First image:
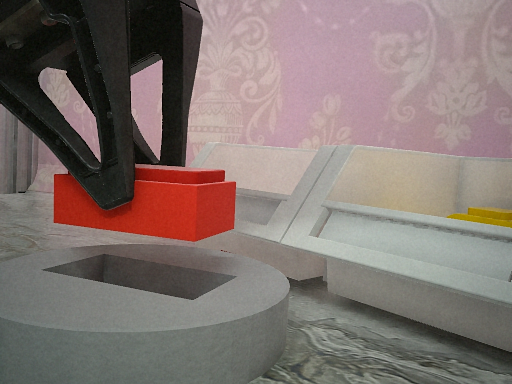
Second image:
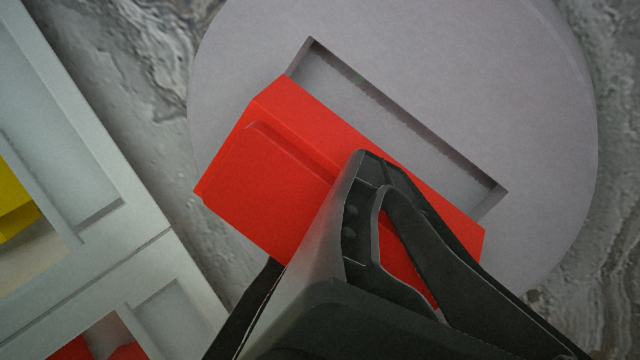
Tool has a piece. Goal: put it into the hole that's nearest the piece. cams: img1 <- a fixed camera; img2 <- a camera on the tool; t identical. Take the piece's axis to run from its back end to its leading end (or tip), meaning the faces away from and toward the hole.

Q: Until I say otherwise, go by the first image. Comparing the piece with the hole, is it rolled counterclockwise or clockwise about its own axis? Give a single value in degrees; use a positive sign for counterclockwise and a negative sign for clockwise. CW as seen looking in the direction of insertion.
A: +0.1
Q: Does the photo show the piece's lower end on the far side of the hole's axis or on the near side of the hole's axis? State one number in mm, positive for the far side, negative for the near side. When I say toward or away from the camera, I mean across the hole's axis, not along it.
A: +1.3
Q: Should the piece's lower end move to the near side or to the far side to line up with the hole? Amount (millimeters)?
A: near side, 1.3 mm
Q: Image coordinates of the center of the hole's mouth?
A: [141, 273]
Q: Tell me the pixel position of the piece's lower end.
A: [145, 225]
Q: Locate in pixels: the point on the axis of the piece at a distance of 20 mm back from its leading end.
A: [146, 176]
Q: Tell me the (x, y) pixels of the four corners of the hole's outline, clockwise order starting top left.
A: [40, 269], [104, 253], [238, 276], [192, 300]
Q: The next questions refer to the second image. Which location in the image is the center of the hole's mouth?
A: [371, 158]
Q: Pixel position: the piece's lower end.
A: [349, 193]
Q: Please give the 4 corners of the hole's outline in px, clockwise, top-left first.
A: [309, 34], [509, 191], [427, 269], [247, 129]
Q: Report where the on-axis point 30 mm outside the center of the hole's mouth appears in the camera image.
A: [339, 209]
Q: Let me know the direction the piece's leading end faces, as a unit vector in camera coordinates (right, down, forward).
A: [0.31, -0.44, 0.84]
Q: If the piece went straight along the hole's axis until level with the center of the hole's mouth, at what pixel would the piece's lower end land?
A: [369, 162]
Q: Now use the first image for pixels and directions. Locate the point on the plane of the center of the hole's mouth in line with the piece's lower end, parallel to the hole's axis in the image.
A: [143, 272]
